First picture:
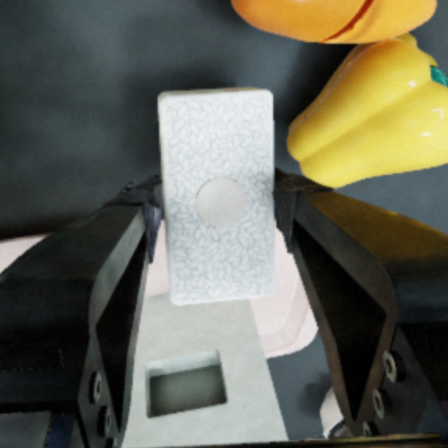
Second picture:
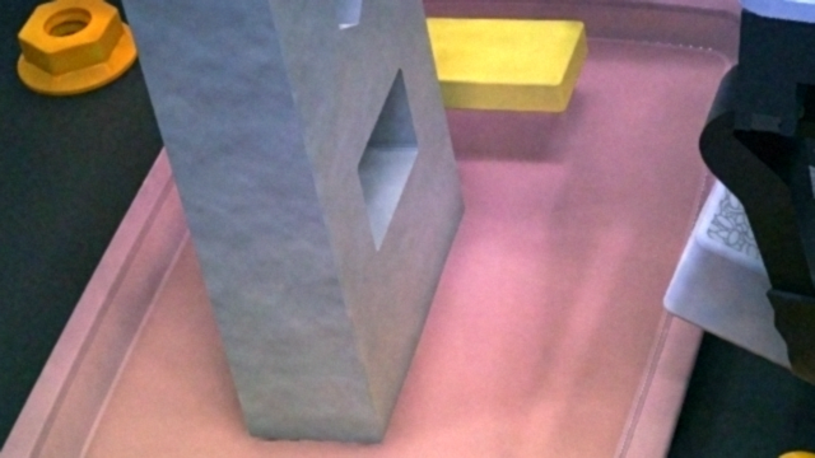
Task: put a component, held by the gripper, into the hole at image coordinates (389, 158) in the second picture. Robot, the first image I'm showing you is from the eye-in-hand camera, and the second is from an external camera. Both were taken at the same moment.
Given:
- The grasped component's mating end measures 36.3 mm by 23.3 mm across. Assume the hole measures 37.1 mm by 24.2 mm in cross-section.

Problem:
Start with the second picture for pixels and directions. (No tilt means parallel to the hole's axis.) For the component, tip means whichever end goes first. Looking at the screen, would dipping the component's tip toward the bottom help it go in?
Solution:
Yes
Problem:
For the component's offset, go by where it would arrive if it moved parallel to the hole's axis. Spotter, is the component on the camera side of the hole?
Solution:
Yes
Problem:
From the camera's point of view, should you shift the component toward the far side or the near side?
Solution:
The far side
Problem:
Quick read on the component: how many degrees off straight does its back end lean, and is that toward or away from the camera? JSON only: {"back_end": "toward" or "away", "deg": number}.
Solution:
{"back_end": "away", "deg": 14}
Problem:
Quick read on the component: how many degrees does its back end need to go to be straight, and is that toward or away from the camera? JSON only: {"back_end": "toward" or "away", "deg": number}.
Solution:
{"back_end": "toward", "deg": 14}
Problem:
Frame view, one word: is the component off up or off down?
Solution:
down
